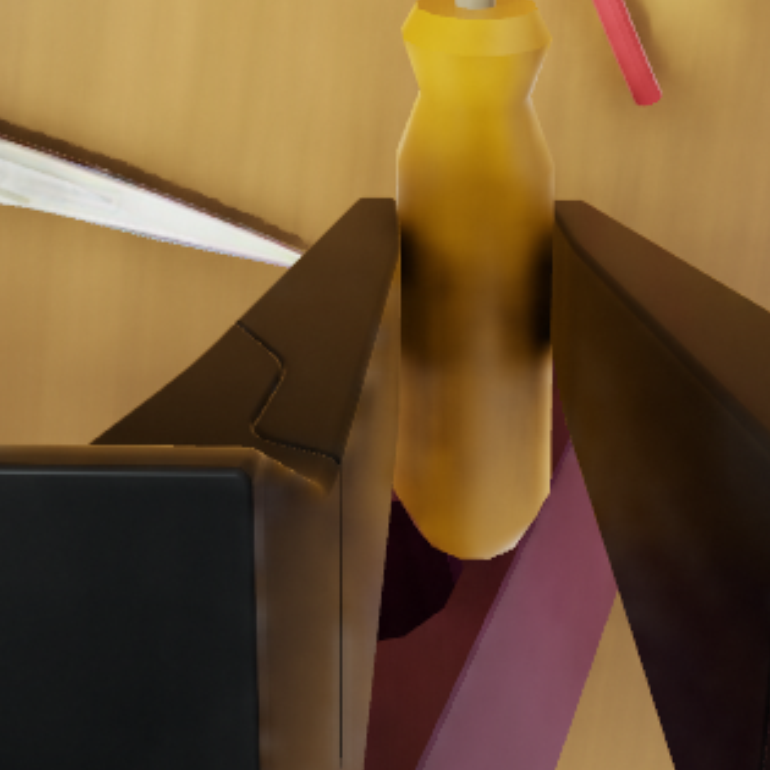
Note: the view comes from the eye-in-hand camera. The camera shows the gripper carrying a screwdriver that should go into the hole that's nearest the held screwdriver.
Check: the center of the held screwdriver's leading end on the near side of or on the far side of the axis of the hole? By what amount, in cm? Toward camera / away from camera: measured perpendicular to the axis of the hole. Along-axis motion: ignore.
0.34 cm to the near side
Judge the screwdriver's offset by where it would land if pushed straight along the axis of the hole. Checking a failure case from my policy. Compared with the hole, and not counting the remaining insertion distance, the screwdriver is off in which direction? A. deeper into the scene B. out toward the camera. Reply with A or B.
B
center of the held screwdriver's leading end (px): [468, 524]
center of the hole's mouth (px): [379, 566]
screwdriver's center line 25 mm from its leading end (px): [471, 312]
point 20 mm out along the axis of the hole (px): [336, 410]
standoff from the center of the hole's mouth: 0.48 cm
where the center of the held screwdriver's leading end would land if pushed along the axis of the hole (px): [478, 561]
